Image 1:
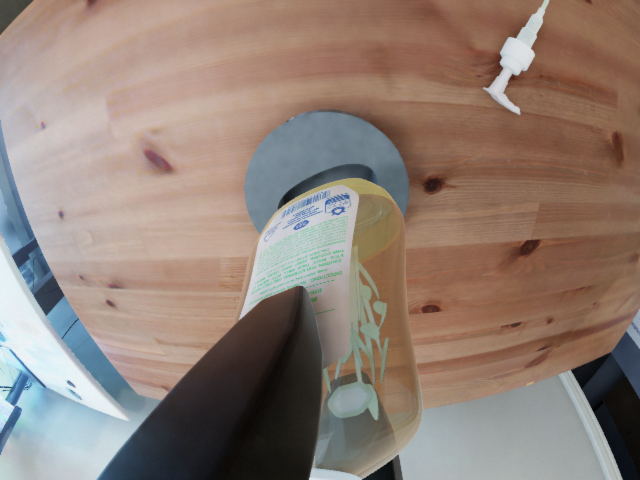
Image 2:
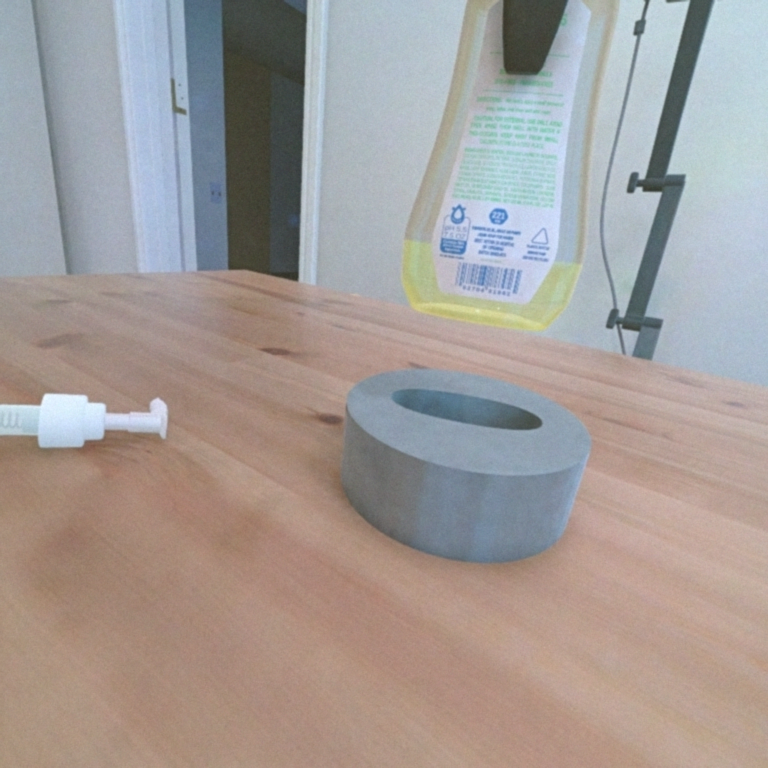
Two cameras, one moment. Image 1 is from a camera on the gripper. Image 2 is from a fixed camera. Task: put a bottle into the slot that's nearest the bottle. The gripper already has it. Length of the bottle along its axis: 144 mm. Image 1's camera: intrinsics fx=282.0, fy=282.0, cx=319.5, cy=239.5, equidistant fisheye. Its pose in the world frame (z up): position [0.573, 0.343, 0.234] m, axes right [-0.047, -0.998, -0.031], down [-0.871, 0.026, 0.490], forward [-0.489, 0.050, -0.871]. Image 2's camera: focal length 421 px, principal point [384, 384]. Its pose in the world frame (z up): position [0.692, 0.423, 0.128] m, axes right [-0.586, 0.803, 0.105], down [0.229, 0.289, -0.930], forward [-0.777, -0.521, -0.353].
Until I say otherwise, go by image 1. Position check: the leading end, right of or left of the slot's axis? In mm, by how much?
1 mm left
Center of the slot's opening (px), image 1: [326, 197]
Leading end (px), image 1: [324, 217]
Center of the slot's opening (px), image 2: [464, 407]
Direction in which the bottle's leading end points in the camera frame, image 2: [-0.12, 0.93, 0.35]
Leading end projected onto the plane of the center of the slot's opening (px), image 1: [325, 188]

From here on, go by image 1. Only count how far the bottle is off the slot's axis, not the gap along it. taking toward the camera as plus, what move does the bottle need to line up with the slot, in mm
-7 mm

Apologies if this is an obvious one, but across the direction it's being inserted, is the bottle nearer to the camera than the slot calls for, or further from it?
nearer
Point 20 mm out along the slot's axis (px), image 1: [326, 208]
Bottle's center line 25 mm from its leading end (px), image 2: [488, 260]
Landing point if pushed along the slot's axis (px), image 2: [459, 411]
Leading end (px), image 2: [477, 316]
